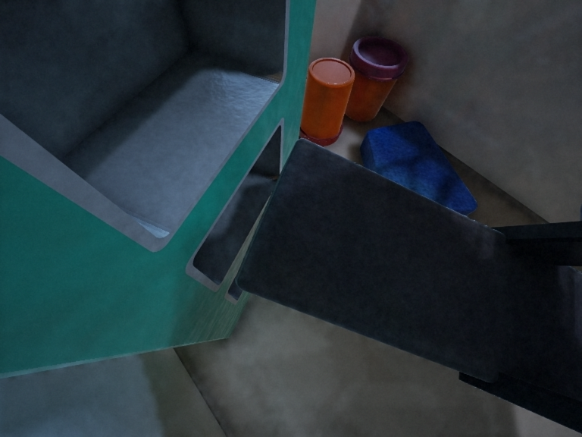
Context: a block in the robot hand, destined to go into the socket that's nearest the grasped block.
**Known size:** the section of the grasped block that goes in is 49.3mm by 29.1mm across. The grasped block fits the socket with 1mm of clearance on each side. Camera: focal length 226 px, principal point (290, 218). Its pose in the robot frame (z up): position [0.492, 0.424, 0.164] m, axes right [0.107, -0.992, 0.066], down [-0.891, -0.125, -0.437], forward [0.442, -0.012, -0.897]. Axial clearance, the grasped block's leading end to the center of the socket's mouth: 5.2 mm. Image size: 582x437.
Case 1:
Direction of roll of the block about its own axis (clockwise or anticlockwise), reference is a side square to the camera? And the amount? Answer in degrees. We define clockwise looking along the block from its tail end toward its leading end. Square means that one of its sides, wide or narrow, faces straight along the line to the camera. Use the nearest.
Clockwise, 17.0 degrees
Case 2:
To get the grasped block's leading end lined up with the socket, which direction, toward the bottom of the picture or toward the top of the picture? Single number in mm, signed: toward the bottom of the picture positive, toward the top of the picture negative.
-0.1
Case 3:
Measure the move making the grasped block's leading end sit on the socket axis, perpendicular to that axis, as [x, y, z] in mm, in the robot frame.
[-0.1, 0.0, 0.3]
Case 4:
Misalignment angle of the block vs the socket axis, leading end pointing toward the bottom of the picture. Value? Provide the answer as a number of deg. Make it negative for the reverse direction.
-0.7
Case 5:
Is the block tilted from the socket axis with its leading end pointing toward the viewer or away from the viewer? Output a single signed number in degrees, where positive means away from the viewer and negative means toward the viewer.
-14.7
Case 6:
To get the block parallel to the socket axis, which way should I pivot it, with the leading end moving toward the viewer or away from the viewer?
Away
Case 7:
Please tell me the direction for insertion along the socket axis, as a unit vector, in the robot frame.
[0.29, 0.96, 0.00]
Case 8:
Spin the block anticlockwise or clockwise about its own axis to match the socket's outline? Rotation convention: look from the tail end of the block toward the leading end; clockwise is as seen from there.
Clockwise
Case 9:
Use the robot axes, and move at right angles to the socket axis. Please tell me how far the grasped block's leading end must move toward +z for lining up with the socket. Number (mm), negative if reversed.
0.3
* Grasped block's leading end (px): (263, 213)
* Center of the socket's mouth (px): (249, 207)
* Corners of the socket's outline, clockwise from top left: (281, 121), (279, 178), (219, 286), (189, 263)
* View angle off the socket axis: 72.6 degrees
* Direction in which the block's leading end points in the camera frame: [-0.91, -0.39, -0.14]
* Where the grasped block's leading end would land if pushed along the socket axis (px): (249, 207)
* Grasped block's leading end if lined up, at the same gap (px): (263, 213)
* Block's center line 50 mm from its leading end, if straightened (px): (408, 273)
